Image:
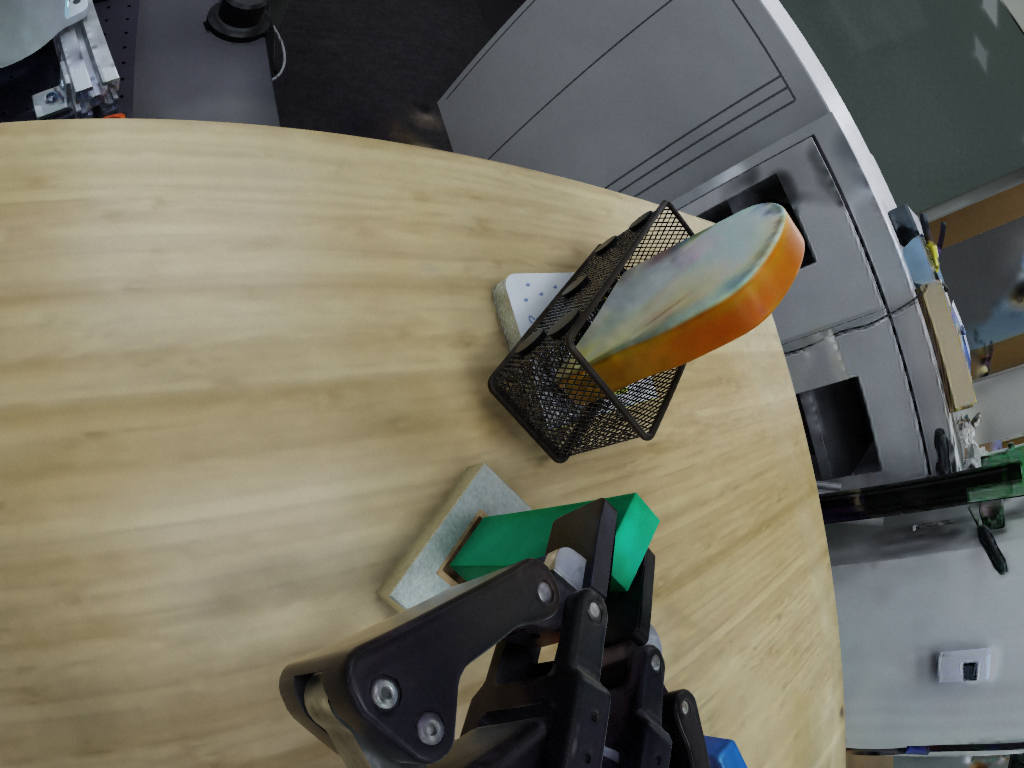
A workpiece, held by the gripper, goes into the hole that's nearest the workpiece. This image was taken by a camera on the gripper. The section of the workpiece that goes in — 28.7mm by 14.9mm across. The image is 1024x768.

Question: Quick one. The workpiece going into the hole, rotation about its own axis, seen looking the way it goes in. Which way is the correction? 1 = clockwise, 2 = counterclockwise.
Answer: 2
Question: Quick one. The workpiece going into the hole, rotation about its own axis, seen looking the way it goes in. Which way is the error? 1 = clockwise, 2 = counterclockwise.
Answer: 1
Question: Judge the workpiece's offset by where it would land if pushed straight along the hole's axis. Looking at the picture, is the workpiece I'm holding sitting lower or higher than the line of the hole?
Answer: higher
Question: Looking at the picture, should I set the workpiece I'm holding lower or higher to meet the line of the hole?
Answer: lower
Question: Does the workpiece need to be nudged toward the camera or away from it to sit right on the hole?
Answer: Toward it
